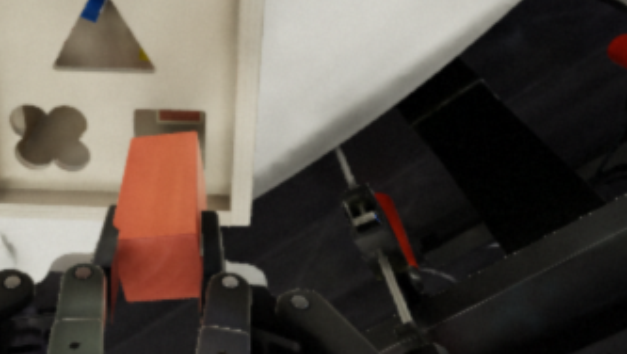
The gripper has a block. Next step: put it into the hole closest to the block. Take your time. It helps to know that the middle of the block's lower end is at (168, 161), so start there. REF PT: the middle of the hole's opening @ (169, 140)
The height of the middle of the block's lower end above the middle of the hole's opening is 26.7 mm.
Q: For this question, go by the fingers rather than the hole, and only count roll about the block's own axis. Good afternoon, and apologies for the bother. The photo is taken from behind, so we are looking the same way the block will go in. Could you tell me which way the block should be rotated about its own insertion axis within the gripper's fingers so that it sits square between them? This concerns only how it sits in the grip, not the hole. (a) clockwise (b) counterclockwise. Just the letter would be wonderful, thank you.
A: a
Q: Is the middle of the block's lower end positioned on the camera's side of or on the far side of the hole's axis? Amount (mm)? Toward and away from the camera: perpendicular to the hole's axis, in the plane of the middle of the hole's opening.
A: Camera's side, 7.6 mm
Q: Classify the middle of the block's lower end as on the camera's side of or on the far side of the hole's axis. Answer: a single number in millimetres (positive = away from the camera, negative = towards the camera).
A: -7.6
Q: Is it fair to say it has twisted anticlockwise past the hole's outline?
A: Yes
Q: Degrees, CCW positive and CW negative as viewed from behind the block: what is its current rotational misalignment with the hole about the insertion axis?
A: 9°
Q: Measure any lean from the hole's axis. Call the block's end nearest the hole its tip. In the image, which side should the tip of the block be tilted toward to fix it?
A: Right
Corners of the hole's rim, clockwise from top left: (133, 109), (206, 110), (204, 171), (136, 168)
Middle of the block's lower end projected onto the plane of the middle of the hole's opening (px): (172, 128)
